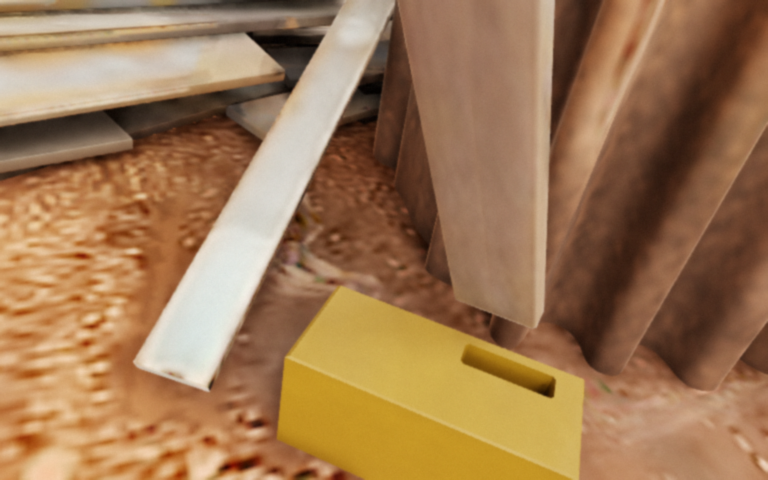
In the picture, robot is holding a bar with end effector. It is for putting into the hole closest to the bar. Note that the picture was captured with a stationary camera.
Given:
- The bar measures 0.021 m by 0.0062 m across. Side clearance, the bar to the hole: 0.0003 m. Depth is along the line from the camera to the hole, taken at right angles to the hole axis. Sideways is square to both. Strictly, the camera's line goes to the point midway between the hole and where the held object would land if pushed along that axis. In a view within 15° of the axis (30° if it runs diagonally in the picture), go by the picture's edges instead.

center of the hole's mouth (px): (508, 370)
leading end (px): (497, 303)
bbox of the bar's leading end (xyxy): [453, 280, 545, 329]
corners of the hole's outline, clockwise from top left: (466, 342), (556, 377), (553, 399), (459, 362)
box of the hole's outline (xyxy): [459, 342, 556, 399]
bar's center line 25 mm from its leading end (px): (492, 237)
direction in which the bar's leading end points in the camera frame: [0.21, 0.63, 0.74]
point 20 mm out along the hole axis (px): (537, 305)
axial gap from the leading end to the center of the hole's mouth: 7.2 mm
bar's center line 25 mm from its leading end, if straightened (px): (532, 217)
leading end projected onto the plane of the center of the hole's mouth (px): (489, 325)
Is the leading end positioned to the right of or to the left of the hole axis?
left
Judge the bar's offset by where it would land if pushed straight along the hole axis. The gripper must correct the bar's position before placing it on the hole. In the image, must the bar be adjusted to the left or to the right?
To the right
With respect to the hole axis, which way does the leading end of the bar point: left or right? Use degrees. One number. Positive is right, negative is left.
13
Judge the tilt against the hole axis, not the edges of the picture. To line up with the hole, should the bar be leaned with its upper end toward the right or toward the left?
Its upper end should be leaned toward the right.
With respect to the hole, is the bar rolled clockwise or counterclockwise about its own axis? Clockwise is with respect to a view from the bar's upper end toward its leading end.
clockwise
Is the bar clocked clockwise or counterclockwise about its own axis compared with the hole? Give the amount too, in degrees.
12 deg clockwise
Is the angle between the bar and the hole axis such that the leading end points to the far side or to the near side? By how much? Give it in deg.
23 deg to the far side
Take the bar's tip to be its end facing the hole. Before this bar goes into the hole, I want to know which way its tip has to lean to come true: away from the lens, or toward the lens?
Toward the lens
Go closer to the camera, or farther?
Closer.
